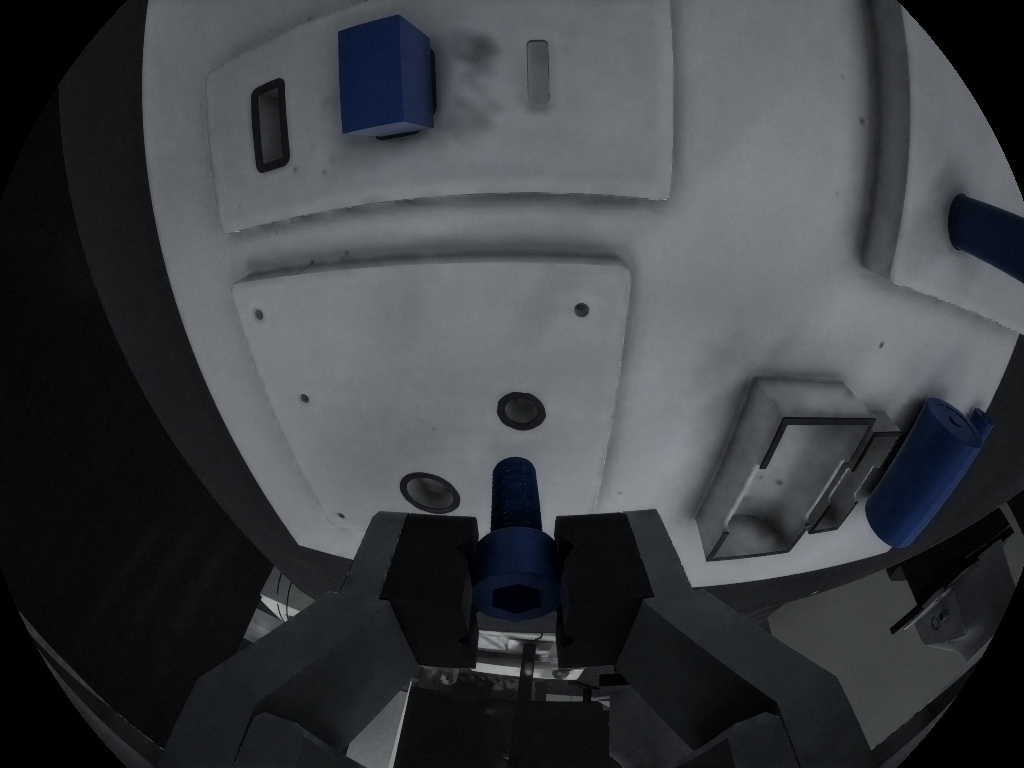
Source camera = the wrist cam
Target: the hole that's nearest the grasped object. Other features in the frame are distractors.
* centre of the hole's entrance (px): [520, 412]
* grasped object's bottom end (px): [514, 472]
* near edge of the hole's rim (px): [523, 398]
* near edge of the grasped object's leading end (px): [516, 454]
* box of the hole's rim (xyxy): [504, 398, 537, 425]
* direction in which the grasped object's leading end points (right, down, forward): [-0.01, -0.40, 0.91]
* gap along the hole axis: 0.0288 m
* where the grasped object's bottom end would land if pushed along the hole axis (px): [527, 389]

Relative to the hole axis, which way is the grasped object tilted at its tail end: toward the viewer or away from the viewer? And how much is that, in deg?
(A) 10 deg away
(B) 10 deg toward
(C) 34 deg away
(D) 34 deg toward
B

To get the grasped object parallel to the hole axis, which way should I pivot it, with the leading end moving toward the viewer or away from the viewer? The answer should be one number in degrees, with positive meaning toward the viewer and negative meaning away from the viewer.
10

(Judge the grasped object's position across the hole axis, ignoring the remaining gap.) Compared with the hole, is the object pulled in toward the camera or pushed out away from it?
Pulled in

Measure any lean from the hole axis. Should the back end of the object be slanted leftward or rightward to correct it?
It should be slanted leftward.

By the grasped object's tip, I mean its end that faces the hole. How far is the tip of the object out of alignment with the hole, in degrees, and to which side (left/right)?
6 degrees, left
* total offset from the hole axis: 0.0075 m
